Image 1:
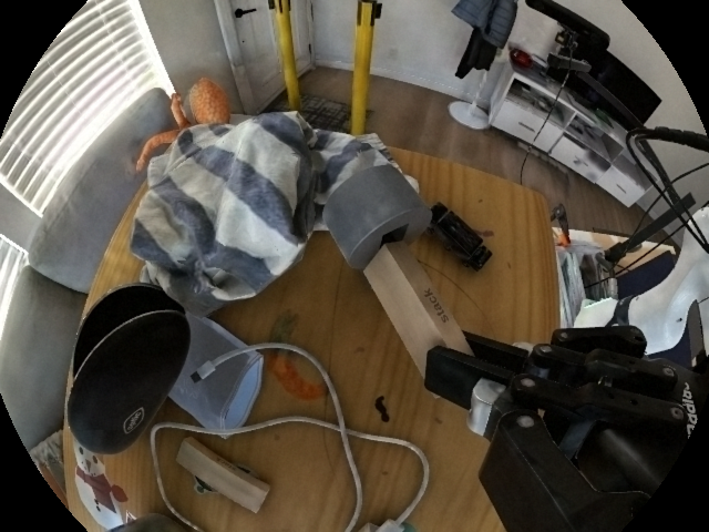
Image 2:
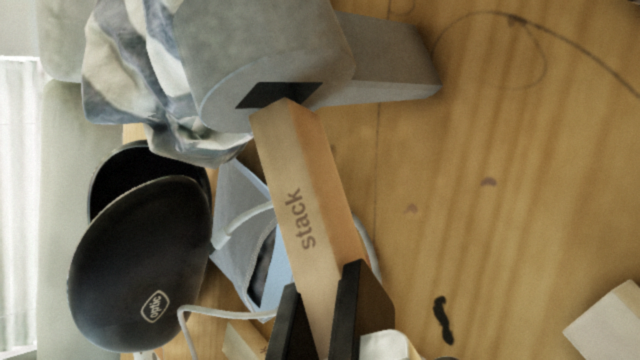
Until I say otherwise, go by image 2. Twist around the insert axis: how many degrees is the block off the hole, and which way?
27°, clockwise

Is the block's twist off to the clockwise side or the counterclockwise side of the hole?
clockwise

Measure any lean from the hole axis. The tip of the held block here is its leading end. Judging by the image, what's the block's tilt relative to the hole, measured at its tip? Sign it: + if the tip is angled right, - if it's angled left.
4°

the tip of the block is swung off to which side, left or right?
right

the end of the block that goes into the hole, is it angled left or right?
right

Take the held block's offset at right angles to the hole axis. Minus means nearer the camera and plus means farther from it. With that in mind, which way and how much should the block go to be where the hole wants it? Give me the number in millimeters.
-8.6 mm

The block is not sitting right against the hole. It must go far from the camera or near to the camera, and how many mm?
Near to the camera, by 8.6 mm.
